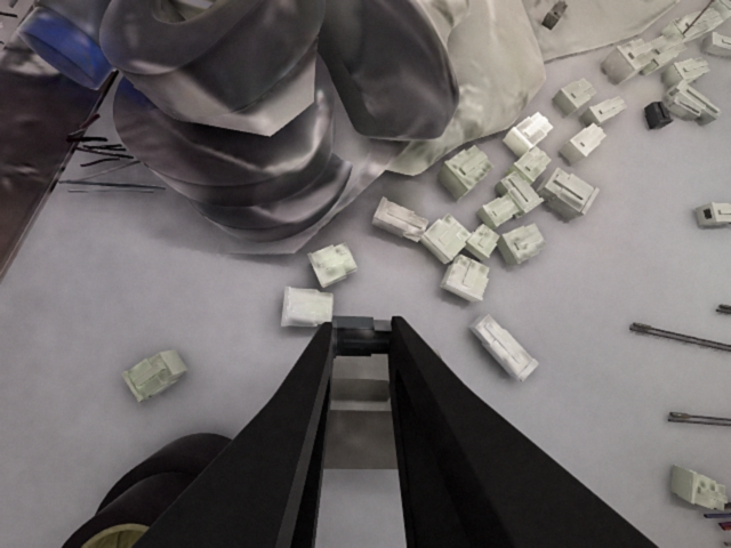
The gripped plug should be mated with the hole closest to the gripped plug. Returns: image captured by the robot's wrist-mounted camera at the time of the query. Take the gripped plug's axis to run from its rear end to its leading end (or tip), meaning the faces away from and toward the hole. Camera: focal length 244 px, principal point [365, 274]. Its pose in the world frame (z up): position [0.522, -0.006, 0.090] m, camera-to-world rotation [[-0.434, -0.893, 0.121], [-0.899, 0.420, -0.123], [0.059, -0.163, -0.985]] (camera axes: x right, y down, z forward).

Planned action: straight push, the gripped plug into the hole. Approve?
No. Tilt the gripped plug's rear end 7 deg farther from the camera, pivoting on its leading end. Then guide it straight in.
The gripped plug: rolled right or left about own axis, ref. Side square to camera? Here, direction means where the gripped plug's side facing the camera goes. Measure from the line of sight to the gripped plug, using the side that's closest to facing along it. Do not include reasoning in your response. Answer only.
right
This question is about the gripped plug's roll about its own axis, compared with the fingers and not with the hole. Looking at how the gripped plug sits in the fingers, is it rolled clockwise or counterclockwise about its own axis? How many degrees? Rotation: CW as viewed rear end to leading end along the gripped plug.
0 deg
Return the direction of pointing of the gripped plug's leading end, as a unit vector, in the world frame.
[-0.70, 0.38, -0.61]
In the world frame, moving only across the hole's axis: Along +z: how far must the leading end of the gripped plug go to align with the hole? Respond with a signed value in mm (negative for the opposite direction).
0.4
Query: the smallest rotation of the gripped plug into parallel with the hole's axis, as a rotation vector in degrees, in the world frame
[3, 7, 0]
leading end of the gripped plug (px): [360, 351]
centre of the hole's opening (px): [358, 389]
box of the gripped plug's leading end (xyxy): [330, 343, 390, 358]
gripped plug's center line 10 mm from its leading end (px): [362, 327]
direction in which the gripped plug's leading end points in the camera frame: [-0.08, 0.88, 0.47]
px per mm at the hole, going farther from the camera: 2.3
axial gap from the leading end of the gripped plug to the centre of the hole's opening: 15.7 mm
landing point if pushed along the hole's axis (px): [358, 388]
